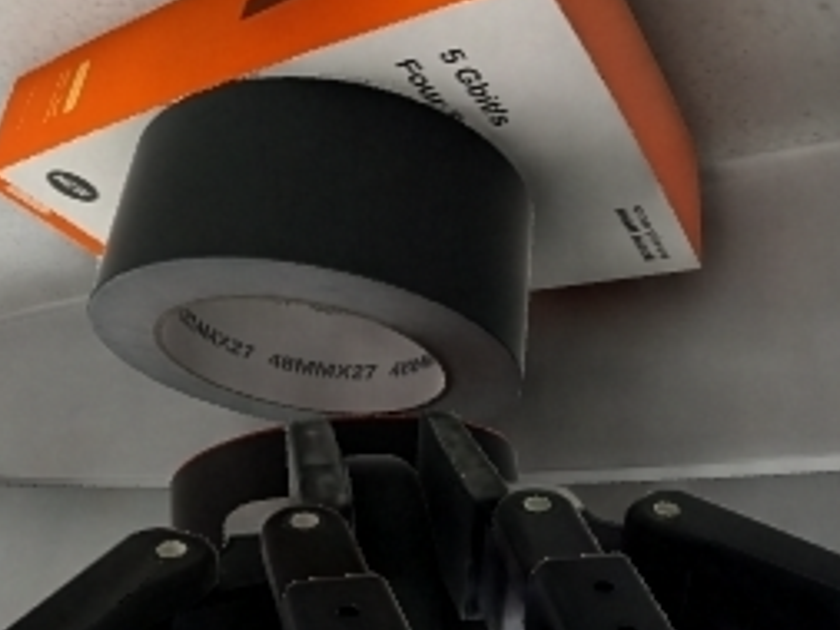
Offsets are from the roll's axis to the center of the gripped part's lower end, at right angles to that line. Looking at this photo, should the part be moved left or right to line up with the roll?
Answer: It should be moved left.
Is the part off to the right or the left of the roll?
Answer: It's off to the right.
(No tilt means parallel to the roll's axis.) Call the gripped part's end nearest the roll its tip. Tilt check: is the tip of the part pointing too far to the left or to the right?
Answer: left
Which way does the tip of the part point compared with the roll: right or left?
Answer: Left
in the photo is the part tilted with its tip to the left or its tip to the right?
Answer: left
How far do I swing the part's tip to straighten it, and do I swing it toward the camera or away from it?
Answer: 5°, toward the camera
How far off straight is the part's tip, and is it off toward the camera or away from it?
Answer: 5°, away from the camera
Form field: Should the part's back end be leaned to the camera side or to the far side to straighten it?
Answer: The back end should be leaned 5° to the far side.
